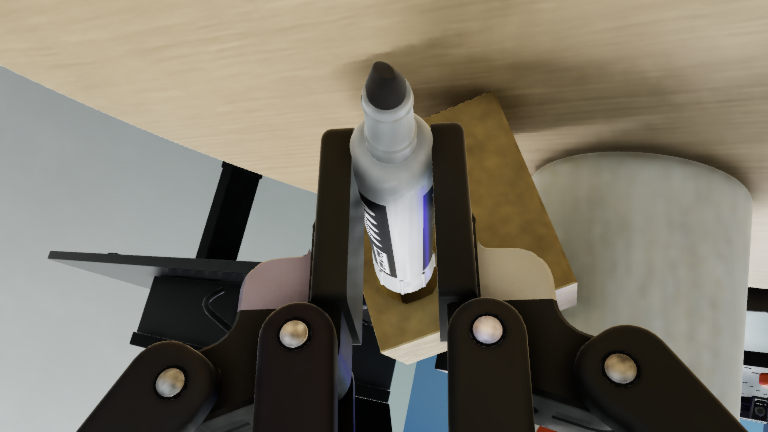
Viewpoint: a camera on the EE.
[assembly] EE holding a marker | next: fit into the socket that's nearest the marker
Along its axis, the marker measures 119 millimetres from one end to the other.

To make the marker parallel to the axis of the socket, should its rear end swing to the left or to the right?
Left
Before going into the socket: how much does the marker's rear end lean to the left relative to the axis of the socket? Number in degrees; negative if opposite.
-12
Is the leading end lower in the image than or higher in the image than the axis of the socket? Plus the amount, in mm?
0 mm
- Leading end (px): (404, 264)
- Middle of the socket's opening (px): (408, 267)
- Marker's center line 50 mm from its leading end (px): (399, 215)
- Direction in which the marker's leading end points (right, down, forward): [0.05, 0.32, 0.95]
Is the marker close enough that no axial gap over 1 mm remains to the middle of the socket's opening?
No
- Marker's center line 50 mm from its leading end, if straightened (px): (356, 216)
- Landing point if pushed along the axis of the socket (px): (409, 269)
